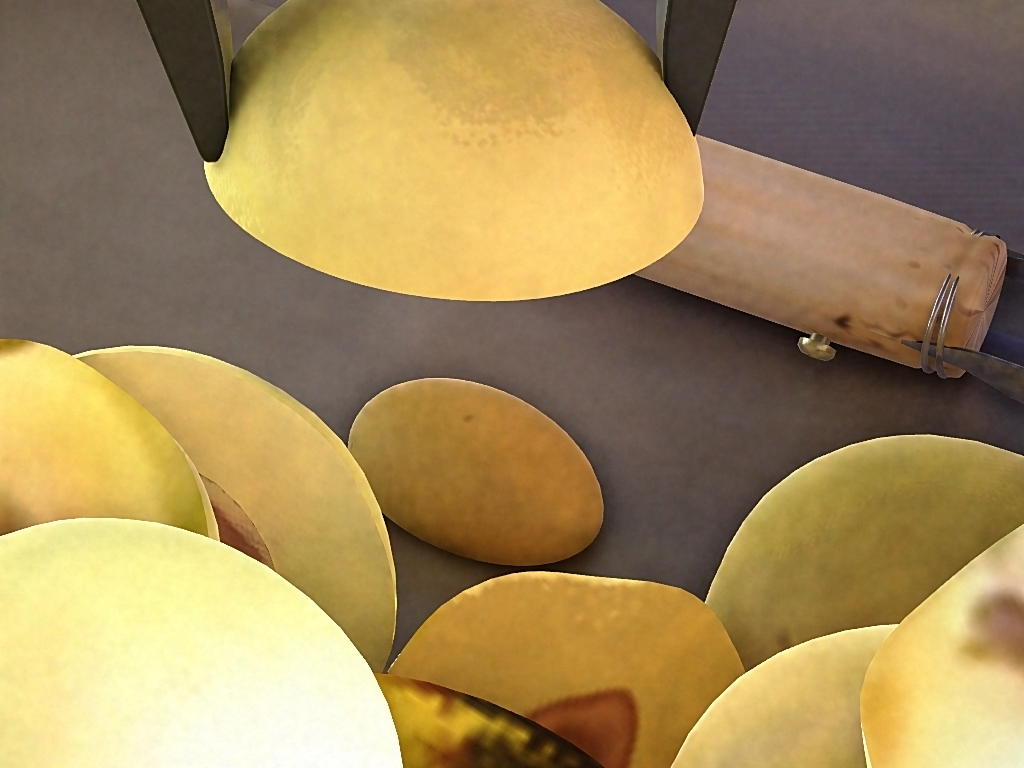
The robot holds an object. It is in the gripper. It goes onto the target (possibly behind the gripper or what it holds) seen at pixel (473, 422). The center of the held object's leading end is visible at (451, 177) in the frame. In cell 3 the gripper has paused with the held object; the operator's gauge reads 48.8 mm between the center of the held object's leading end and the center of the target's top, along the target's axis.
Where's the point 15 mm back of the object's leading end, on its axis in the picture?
(449, 81)
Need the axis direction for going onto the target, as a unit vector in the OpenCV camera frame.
[-0.02, 0.69, 0.73]
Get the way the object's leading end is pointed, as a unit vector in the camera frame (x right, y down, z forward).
[0.00, 0.82, 0.58]
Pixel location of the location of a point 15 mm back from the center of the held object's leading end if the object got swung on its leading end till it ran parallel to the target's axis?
(452, 94)
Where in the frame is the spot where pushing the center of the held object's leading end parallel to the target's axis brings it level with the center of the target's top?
(447, 422)
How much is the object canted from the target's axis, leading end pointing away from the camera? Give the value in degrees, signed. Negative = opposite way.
-11.3
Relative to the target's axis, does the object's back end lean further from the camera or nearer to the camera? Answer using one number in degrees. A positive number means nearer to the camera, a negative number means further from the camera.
-11.3
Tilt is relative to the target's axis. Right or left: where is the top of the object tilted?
left
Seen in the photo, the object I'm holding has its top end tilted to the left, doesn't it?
Yes
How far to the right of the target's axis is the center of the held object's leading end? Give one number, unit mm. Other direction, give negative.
-3.7
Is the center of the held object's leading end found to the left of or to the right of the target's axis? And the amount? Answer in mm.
Left, 3.7 mm
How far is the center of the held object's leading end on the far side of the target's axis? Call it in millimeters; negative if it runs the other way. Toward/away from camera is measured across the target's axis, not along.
0.0
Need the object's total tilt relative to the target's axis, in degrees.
11.5 degrees
